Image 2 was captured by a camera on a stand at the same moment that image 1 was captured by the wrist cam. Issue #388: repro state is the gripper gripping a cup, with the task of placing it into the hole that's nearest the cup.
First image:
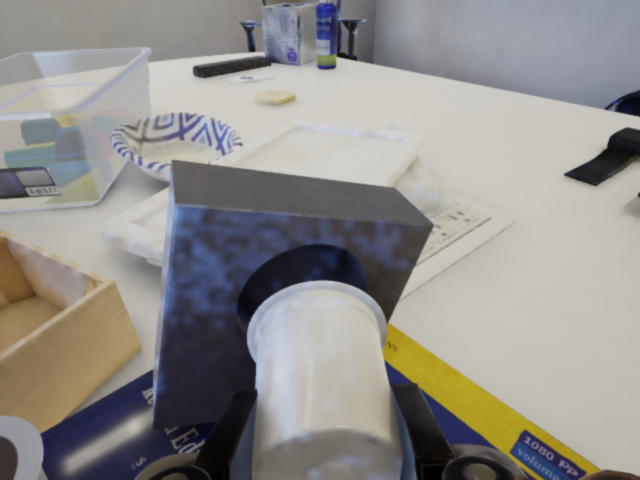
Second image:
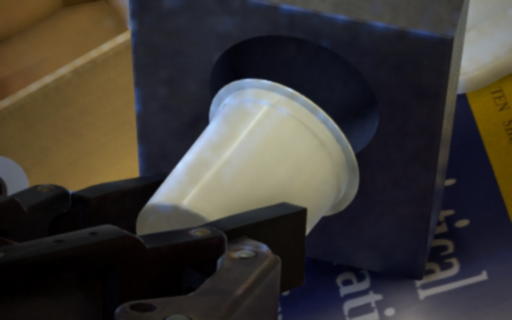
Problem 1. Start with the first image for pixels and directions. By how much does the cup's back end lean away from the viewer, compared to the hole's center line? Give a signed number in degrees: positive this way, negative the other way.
-9

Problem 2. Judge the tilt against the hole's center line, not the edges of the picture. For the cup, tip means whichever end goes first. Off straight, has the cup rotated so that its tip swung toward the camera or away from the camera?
Away from the camera

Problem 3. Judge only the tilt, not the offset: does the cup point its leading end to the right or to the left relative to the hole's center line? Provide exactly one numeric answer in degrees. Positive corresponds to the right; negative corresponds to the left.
13

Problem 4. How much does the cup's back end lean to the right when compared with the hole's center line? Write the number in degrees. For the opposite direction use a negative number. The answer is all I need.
-13

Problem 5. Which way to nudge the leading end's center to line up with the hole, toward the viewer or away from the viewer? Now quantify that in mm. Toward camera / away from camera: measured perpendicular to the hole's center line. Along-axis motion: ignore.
3.5 mm toward
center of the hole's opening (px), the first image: [304, 300]
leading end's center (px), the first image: [317, 337]
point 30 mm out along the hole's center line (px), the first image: [333, 366]
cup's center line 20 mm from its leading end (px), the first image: [321, 386]
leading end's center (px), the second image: [283, 148]
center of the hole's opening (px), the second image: [293, 101]
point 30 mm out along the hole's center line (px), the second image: [266, 178]
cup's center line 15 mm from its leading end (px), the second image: [256, 182]
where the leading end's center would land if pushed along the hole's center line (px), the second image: [296, 111]
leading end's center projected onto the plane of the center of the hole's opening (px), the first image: [305, 308]

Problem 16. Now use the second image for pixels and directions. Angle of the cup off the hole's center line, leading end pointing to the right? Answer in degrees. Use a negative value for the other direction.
15

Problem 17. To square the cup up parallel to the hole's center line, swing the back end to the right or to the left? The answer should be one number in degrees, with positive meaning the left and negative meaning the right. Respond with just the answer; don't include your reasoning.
-15
